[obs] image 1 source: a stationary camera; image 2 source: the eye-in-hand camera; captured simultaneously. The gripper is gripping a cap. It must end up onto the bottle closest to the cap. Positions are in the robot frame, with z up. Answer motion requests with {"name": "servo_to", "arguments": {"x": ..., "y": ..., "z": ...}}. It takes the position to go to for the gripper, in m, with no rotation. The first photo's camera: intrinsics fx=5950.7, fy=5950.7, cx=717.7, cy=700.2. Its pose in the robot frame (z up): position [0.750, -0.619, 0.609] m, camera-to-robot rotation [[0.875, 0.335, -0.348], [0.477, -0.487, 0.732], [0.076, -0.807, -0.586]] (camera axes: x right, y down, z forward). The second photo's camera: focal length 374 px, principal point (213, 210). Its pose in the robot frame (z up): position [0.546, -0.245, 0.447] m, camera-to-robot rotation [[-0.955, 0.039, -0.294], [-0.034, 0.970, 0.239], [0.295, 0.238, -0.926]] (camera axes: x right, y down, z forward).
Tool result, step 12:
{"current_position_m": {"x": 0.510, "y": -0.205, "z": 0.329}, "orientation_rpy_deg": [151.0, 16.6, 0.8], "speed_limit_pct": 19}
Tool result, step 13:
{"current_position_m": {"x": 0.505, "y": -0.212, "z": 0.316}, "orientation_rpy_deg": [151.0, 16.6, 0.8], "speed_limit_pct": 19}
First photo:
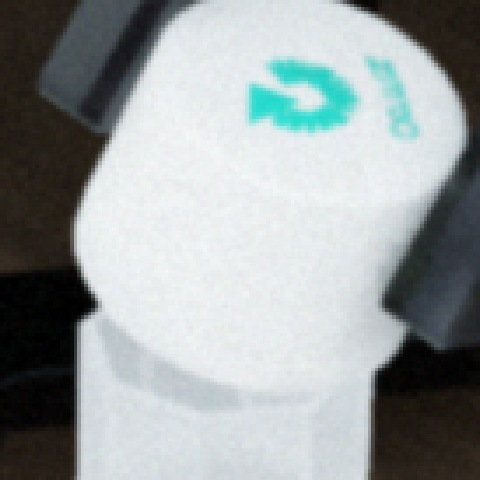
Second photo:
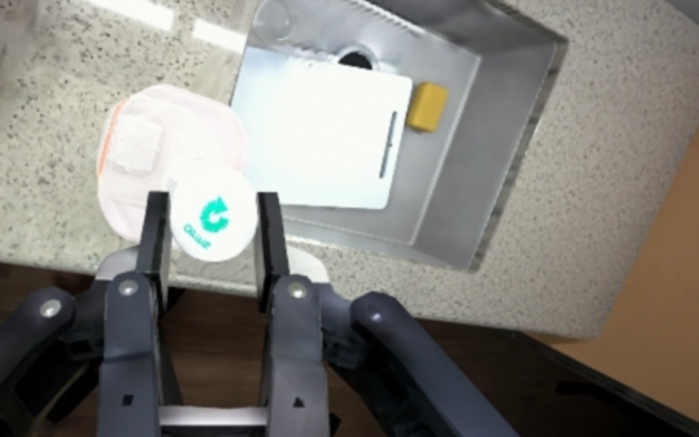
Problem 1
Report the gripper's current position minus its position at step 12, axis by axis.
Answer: {"x": -0.005, "y": -0.007, "z": -0.013}
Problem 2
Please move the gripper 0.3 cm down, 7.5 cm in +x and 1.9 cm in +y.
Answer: {"name": "servo_to", "arguments": {"x": 0.580, "y": -0.193, "z": 0.313}}
